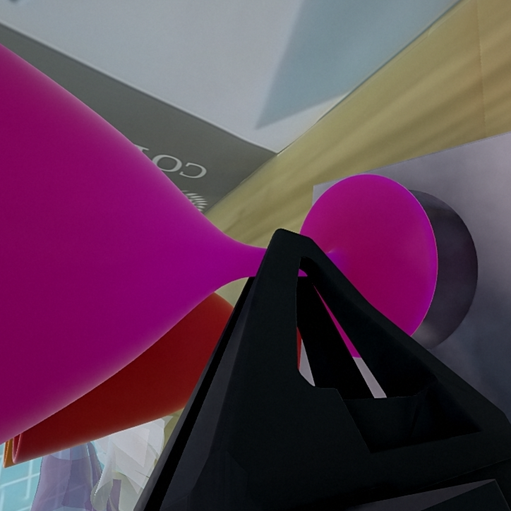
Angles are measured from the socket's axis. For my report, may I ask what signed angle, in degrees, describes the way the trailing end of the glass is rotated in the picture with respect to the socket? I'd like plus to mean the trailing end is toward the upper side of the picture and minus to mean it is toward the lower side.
-5°

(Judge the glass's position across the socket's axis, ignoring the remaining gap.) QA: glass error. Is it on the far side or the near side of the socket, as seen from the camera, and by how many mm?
Far side, 3.2 mm

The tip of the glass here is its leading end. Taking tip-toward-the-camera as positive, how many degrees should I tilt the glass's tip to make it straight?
-5 degrees

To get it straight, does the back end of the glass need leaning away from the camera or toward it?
Toward the camera
